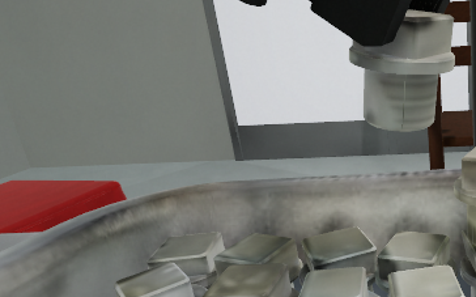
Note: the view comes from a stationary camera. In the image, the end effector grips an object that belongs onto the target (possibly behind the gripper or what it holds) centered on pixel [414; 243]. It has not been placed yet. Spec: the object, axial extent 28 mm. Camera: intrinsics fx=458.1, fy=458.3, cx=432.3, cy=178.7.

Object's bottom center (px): (398, 120)
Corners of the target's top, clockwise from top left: (397, 228), (449, 232), (433, 260), (375, 254)
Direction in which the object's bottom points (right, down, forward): [-0.08, 0.90, 0.42]
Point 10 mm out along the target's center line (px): (412, 214)
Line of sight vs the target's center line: 63°
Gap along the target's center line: 40.4 mm
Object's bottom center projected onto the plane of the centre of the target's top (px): (408, 250)
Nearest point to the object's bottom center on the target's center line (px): (404, 117)
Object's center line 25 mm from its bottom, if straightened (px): (391, 25)
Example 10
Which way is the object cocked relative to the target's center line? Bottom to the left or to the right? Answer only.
Left
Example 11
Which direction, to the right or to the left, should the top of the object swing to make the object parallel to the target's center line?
Left
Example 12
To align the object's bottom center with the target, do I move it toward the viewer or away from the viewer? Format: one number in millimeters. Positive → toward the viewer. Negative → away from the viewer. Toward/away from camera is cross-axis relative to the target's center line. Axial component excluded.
-4.4
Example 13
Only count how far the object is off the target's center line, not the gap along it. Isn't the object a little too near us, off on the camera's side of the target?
Yes
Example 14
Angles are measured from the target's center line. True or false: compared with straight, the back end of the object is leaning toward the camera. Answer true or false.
true
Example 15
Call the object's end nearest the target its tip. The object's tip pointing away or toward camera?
away
